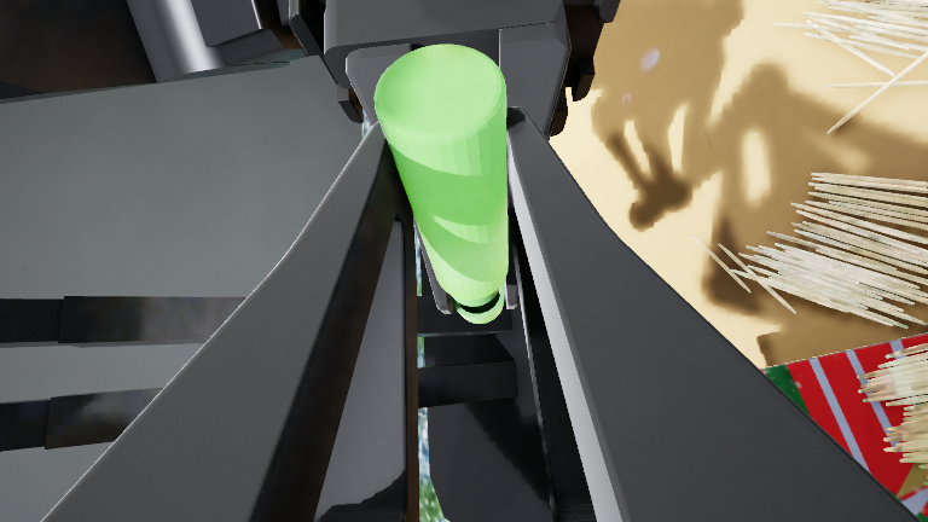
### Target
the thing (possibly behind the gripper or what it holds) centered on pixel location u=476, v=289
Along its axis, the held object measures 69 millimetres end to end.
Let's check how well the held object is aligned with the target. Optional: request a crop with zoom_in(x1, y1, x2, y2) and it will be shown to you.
zoom_in(410, 160, 600, 350)
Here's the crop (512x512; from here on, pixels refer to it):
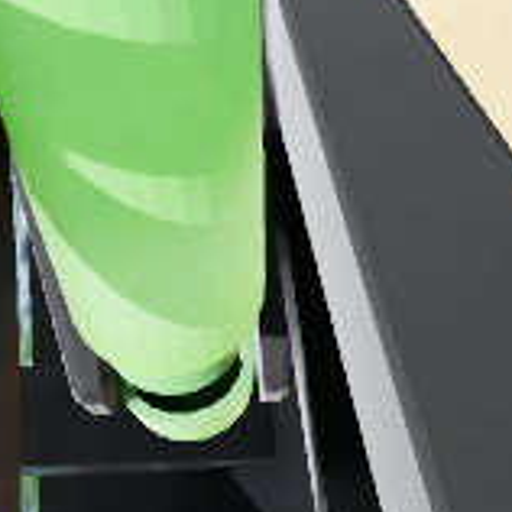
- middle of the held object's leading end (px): (172, 327)
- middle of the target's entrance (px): (180, 349)
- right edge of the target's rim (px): (245, 348)
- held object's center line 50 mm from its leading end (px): (117, 24)
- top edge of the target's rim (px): (179, 286)
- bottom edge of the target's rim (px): (180, 414)
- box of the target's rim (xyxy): [117, 287, 243, 413]
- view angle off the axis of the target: 9 degrees
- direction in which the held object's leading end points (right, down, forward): [0.09, 0.44, 0.89]
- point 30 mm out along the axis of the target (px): (167, 303)
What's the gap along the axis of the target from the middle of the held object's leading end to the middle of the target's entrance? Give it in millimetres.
Unclear when looking along the axis: roughly 21 to 36 mm. A look from the side would help.
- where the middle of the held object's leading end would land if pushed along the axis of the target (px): (182, 363)
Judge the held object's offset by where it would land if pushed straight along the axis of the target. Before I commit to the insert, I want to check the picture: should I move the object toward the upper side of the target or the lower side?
Move it toward the upper side in the picture.
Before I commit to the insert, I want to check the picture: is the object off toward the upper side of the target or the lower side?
It's off toward the lower side in the picture.
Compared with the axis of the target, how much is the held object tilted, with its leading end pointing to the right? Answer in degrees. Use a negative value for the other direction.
1
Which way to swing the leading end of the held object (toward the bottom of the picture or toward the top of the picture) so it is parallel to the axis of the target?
up
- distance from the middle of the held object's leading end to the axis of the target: 1.8 mm
